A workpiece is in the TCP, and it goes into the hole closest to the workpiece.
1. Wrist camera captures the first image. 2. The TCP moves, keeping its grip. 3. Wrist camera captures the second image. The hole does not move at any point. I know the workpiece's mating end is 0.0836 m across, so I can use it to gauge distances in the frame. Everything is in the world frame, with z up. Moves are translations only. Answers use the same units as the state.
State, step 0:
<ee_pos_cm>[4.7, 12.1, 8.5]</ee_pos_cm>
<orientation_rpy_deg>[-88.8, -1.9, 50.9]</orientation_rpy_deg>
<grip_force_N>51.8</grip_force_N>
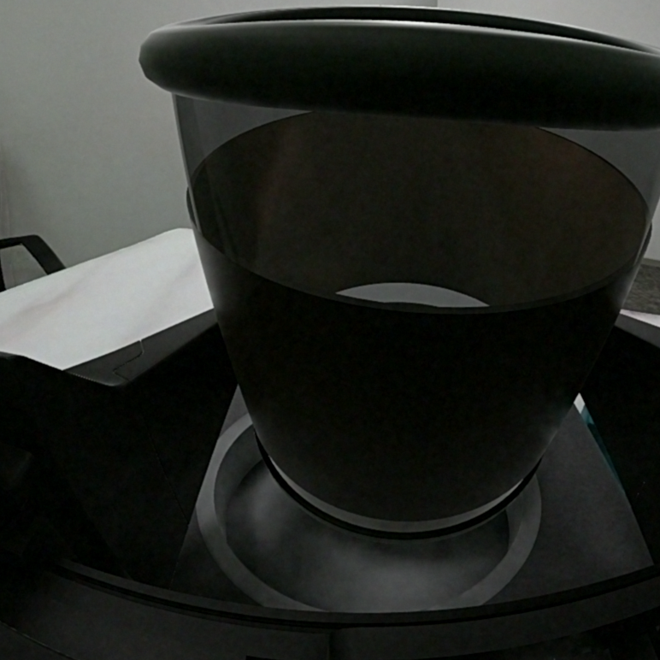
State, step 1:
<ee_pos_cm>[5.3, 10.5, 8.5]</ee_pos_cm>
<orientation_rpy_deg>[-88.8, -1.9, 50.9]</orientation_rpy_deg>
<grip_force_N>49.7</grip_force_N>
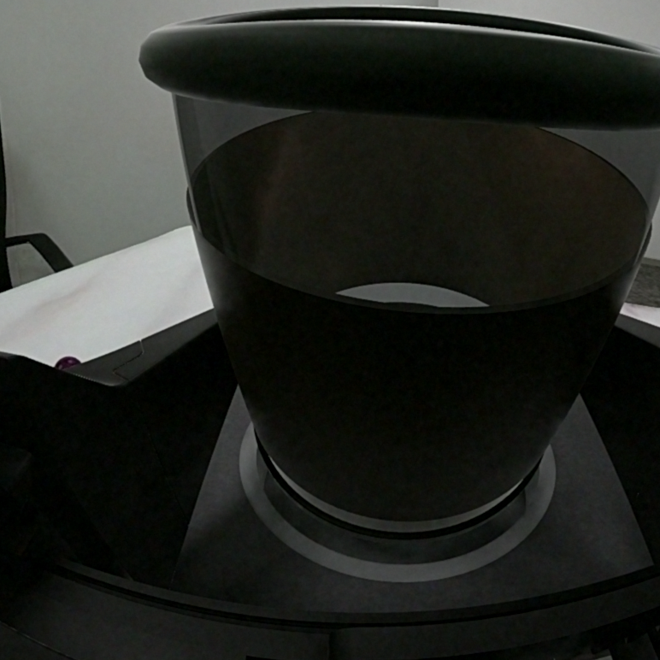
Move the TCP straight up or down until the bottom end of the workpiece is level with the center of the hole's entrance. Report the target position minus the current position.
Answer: [0.0, 0.0, -1.5]

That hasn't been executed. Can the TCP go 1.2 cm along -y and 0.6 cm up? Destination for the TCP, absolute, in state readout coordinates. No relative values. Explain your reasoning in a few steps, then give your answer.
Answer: Now at [5.3, 10.5, 8.5]
Move by [0.0, -1.2, 0.6]
x: 5.3 + 0.0 = 5.3
y: 10.5 - 1.2 = 9.3
z: 8.5 + 0.6 = 9.1
Final answer: [5.3, 9.3, 9.1]
